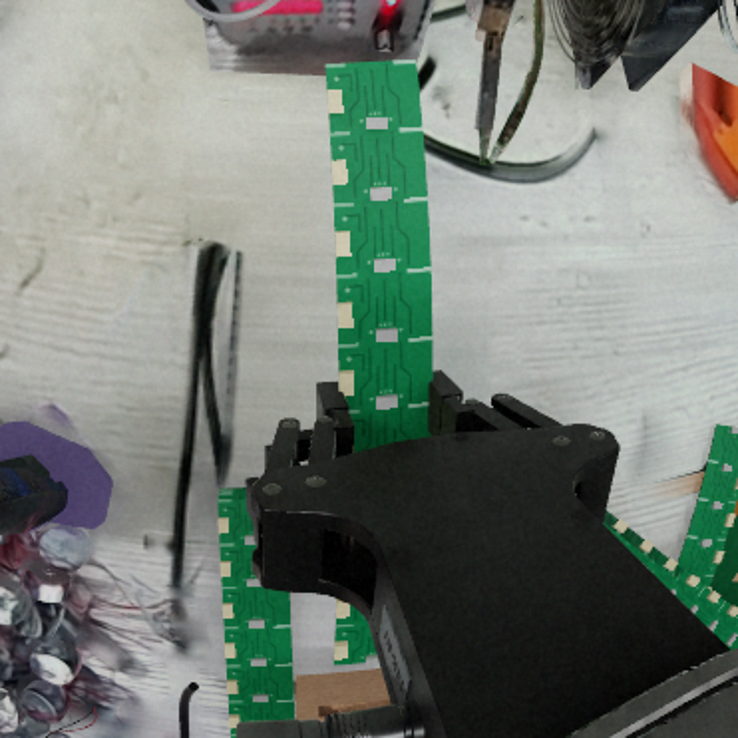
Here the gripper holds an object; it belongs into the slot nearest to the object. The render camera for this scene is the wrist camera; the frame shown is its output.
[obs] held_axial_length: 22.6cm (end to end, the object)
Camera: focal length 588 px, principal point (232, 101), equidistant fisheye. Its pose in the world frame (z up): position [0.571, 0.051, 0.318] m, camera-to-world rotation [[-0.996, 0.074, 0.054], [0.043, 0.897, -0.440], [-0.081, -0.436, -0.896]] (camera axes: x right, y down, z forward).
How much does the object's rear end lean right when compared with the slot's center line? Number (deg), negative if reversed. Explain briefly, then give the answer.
Leading end at (374, 662)
50 mm back along its center line: (381, 566)
If it were straight, that would be at (377, 566)
The difference has a component of 4.1 px right
At about 2.9 px/mm, that's 4.1 / 2.9 = 1.4 mm
Its rear end leans asin(1.4 / 50) = 2° that way, so its leading end points left
Final answer: +2

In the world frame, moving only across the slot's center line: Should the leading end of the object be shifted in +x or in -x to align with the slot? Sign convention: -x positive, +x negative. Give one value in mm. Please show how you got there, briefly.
Move right ≈ -3.9 mm, along [-0.99, 0.03, 0.14]
Move away from the camera ≈ -1.4 mm, along [-0.15, -0.24, -0.96]
x: -3.9 × -0.99 + -1.4 × -0.15 = 4.1 mm
Final answer: -4.1

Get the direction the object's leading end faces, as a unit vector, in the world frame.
[0.03, 0.97, -0.25]

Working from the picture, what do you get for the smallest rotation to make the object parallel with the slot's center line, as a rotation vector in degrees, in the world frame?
[1, 0, 1]

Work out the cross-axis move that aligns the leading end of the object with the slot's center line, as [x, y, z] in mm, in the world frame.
[4.1, 0.2, 0.8]

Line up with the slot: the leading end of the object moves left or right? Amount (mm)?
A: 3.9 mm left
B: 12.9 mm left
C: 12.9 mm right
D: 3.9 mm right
A

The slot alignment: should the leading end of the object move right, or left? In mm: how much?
3.9 mm left

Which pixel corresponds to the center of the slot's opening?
(362, 707)

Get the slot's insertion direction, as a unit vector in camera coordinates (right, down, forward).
[0.06, 0.97, -0.21]

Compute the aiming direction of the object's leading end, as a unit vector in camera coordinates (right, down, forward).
[0.03, 0.98, -0.20]

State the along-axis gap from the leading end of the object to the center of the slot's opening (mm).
27.0

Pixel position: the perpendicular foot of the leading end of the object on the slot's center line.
(364, 665)

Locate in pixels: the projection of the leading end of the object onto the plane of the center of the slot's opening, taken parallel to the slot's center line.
(372, 705)

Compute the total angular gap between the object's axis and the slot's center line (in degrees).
2
